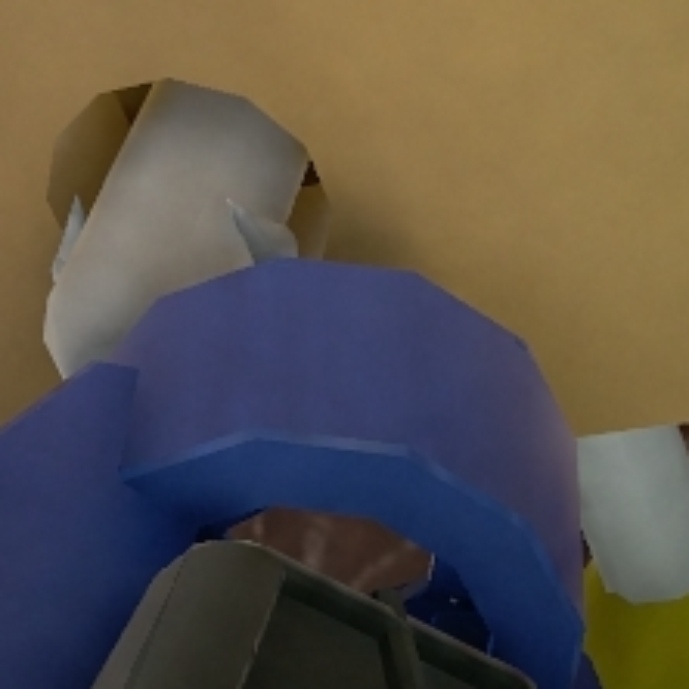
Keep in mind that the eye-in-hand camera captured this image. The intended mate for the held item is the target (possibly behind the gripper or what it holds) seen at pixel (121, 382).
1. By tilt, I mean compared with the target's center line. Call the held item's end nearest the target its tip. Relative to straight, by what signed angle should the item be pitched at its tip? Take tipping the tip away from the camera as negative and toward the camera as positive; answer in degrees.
+4.2°

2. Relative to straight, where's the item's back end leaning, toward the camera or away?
It's leaning toward the camera.

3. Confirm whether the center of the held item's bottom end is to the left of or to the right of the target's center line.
Right

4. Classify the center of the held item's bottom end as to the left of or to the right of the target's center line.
Right

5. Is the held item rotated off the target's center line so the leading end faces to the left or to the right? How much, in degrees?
6.7 degrees left

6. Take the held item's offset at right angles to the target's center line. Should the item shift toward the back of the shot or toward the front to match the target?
Toward the back

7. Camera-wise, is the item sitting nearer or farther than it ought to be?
nearer

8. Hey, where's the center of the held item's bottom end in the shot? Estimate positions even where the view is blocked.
[323, 455]

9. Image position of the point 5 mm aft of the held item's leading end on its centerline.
[316, 529]

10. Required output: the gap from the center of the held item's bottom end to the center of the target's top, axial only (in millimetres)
2.8

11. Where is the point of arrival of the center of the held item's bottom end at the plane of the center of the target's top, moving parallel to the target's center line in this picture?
[336, 414]

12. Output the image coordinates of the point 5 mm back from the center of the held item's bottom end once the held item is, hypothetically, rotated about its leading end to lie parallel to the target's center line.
[300, 531]
